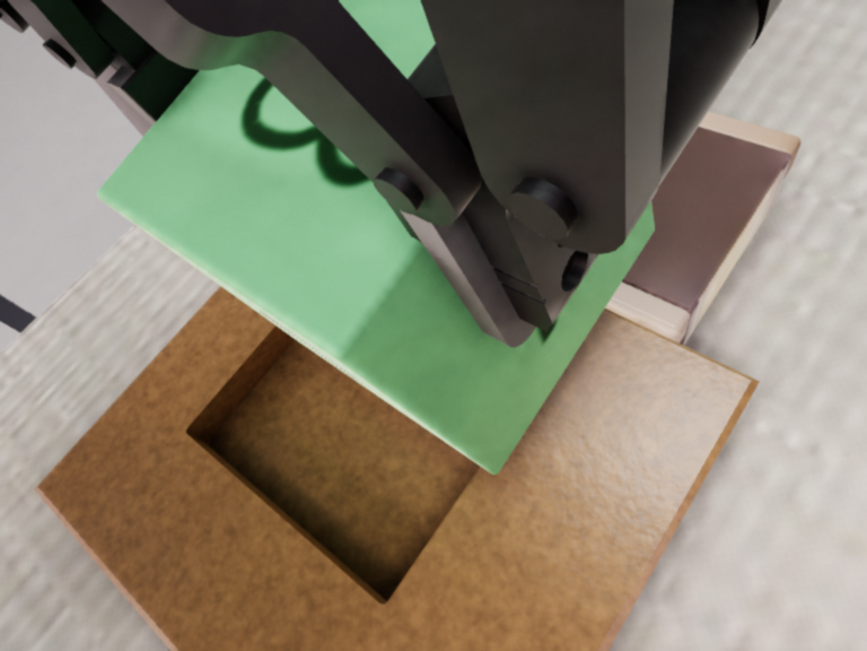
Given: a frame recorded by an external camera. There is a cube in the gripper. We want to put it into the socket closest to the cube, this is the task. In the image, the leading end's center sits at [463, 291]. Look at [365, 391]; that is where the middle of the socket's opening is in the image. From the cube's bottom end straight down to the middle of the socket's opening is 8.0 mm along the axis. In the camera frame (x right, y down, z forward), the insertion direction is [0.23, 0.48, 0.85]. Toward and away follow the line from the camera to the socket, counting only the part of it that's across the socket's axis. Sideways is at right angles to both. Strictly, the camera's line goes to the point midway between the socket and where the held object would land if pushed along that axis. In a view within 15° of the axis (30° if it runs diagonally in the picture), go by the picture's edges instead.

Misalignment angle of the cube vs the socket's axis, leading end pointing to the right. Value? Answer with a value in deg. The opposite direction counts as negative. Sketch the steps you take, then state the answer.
Leading end at [463, 291]
10 mm back along its center line: [449, 270]
If it were straight, that would be at [455, 268]
The difference has a component of 6.6 px to the left
At about 4.32 px/mm, that's 6.6 / 4.32 = 1.5 mm
Its tail end leans asin(1.5 / 10) = 9° that way, so its leading end points to the right
Answer: +9

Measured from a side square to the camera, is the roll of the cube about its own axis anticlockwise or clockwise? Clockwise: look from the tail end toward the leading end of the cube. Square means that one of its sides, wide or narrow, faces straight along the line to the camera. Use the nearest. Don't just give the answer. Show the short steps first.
Across its leading end, its midline runs from [386, 402] to [535, 187]
Square to the camera, that would run from [355, 367] to [575, 212]
So it's rolled about 24° anticlockwise
Answer: Anticlockwise

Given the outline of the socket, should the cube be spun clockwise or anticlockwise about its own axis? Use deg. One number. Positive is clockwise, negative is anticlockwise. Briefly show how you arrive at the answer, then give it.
Across its leading end, its midline runs from [386, 402] to [535, 187]
Matched to the socket, that would run from [388, 403] to [533, 186]
So it's rolled about 1° clockwise
Answer: -1

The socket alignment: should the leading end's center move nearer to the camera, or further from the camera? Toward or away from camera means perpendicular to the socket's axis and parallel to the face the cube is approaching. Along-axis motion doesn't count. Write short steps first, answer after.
Leading end at [463, 291], socket at [365, 391]
Gap along the axis ≈ 8.0 mm
Pushed straight in, it lands at [469, 307]
Its miss has a component of 22.2 px further from the camera
Scale that way ≈ 3.42 px/mm
Offset = 22.2 / 3.42 = 6.5 mm
Answer: Nearer

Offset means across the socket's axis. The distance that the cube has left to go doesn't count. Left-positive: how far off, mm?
-33.2 mm
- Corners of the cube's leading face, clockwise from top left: [438, 154], [657, 229], [497, 478], [300, 342]
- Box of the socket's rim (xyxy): [184, 237, 561, 606]
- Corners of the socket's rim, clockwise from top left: [351, 237], [561, 347], [383, 606], [184, 431]
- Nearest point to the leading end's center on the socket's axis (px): [354, 378]
